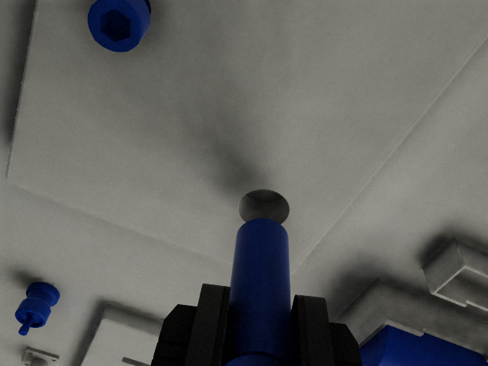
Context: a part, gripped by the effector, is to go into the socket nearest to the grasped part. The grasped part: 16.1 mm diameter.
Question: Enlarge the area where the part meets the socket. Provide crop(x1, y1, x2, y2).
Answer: crop(170, 106, 430, 366)
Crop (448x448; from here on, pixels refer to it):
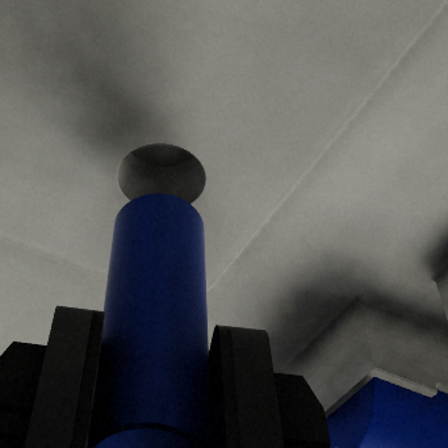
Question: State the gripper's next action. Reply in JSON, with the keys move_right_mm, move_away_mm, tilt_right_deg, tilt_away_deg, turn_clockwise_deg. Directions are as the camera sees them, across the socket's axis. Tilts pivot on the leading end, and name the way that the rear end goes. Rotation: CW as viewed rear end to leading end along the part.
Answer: {"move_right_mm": -0.2, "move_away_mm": -0.2, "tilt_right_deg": -1, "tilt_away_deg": 6, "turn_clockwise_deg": 0}
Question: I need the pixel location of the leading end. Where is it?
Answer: (159, 228)
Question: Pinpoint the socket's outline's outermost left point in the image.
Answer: (117, 175)
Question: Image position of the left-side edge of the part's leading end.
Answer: (114, 225)
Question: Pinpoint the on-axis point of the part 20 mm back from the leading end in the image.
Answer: (155, 307)
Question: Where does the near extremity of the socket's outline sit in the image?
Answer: (163, 144)
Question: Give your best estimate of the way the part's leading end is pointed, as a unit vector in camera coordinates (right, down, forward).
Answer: [0.06, -0.51, 0.86]
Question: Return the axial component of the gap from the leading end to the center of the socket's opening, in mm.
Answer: 13.5
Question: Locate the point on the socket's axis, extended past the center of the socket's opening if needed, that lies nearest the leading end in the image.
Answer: (158, 227)
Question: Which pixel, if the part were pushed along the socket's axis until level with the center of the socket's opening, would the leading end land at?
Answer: (162, 179)
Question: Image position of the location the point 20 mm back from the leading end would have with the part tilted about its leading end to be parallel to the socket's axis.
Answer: (153, 316)
